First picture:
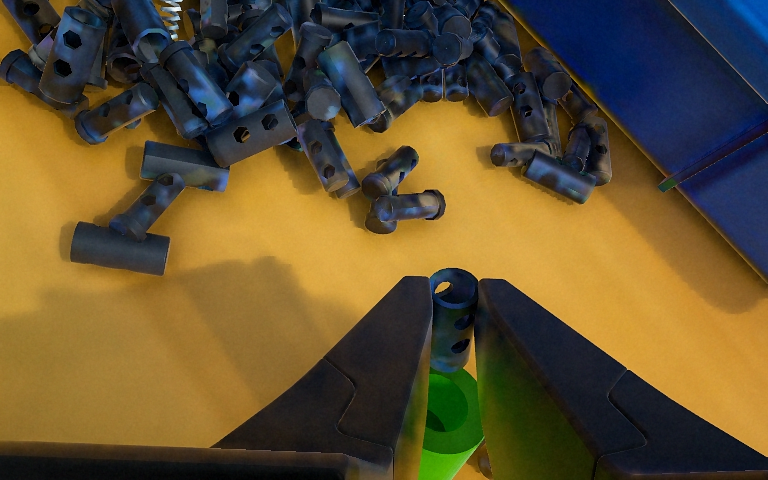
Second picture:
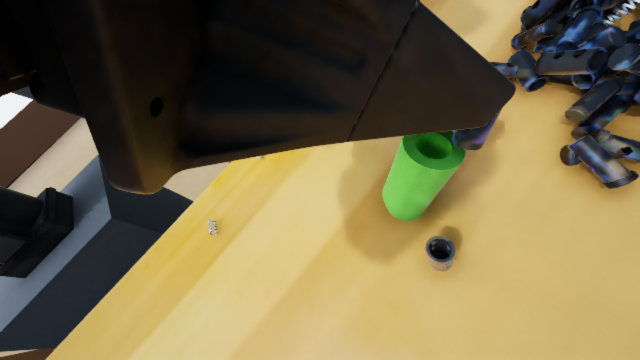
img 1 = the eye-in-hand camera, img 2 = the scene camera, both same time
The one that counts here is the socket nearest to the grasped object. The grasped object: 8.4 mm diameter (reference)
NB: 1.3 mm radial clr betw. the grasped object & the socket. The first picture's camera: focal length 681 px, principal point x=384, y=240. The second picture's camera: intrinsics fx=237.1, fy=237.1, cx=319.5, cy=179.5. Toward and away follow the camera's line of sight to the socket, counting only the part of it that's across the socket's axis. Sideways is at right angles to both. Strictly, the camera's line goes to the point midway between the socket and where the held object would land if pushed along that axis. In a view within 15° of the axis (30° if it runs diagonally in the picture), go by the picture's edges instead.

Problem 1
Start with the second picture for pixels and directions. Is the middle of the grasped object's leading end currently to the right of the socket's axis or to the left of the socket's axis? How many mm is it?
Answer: 8 mm right
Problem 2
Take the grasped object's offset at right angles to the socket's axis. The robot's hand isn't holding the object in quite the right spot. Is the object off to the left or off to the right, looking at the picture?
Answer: It's off to the right.
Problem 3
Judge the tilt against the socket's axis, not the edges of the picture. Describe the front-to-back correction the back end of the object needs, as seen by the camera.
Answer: Leaning toward the camera
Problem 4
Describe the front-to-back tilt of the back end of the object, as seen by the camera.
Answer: Leaning away from the camera
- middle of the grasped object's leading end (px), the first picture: x=445, y=353
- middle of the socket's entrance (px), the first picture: x=437, y=402
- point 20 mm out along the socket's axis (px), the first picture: x=481, y=333
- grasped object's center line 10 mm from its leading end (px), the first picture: x=450, y=318
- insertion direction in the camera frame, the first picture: [-0.28, 0.67, 0.68]
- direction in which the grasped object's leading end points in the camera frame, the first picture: [-0.01, 0.70, 0.72]
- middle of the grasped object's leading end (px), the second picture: x=466, y=143
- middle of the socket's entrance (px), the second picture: x=433, y=145
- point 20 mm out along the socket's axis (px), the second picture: x=463, y=91
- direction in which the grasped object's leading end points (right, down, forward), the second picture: [0.03, 0.74, 0.67]
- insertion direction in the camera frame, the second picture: [0.03, 0.54, 0.84]
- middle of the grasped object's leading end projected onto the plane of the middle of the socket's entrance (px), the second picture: x=462, y=148
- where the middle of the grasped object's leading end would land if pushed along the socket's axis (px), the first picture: x=441, y=361
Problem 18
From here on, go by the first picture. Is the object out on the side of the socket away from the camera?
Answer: Yes
